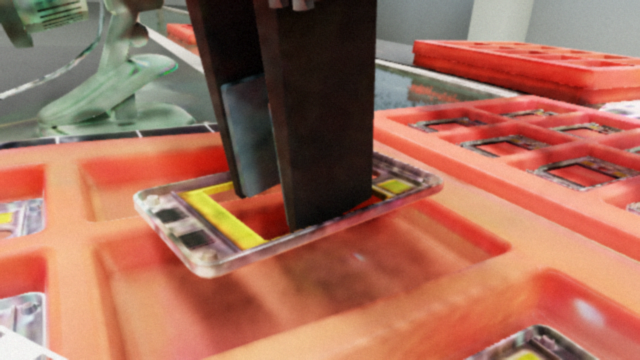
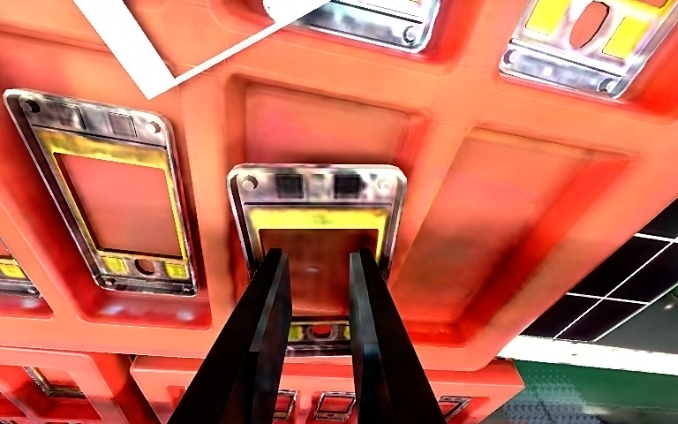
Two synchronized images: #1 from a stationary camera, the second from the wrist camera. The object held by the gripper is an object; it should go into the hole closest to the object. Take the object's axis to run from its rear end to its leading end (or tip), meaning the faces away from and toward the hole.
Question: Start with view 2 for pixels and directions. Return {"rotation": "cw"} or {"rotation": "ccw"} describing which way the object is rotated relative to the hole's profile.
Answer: {"rotation": "ccw"}
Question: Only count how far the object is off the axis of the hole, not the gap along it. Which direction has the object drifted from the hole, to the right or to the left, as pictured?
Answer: It has drifted to the right.
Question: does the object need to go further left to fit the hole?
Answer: yes
